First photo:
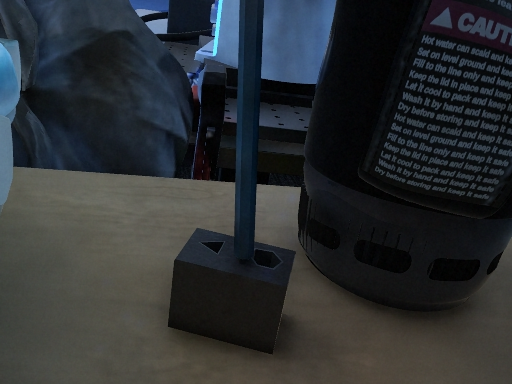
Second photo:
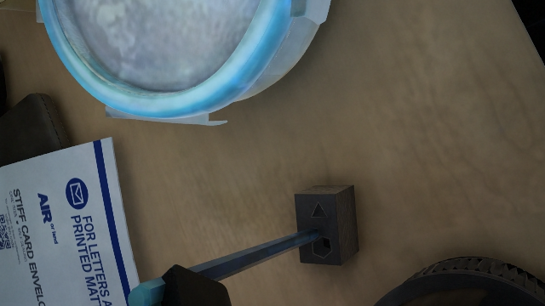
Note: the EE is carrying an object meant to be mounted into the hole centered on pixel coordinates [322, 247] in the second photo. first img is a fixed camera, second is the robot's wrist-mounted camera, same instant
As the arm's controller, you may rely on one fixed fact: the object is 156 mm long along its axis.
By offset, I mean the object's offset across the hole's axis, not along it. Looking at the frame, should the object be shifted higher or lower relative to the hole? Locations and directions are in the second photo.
Lower
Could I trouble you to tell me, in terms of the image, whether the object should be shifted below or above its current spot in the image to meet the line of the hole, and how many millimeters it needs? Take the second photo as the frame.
Below, 7 mm
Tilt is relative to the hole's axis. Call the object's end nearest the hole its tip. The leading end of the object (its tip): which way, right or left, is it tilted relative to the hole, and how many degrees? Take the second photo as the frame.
Left, 7.1°
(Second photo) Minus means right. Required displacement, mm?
-5 mm
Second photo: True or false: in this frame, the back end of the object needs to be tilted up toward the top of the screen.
False
